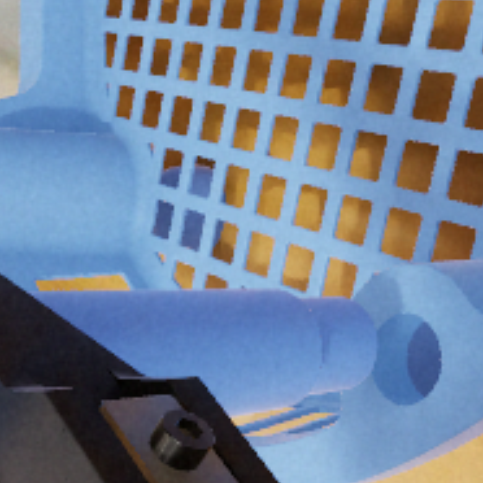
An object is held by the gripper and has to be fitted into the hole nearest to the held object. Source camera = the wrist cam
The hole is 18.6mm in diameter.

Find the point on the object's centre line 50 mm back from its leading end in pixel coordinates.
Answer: (147, 360)

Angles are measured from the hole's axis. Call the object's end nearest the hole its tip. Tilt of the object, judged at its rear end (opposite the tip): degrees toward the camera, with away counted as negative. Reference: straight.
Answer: 7°

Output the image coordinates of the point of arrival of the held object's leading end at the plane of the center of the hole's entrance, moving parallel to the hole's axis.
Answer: (396, 343)

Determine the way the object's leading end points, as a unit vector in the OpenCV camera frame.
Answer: [0.62, -0.07, 0.78]

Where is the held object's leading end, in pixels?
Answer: (342, 343)

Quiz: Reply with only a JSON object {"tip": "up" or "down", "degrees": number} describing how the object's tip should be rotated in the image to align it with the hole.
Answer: {"tip": "down", "degrees": 4}

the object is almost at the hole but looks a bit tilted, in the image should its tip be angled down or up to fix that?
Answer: its tip should be angled down.

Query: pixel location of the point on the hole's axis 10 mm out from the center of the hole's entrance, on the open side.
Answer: (371, 359)

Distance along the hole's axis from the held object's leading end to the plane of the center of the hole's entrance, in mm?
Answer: 16.4 mm

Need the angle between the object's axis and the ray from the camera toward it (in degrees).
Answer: 36°

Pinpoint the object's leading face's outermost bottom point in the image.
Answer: (343, 389)

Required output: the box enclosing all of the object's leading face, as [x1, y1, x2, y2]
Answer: [305, 296, 380, 389]

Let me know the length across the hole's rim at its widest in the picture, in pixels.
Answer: 91 px

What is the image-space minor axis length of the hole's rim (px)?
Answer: 70 px

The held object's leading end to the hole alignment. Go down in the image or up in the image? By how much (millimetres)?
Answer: Down, 3.1 mm

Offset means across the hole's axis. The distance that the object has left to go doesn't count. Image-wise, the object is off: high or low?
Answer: High

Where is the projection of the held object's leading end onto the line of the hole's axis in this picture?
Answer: (349, 359)

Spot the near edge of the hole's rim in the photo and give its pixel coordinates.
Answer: (441, 359)

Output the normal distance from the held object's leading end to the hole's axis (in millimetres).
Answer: 3.7 mm
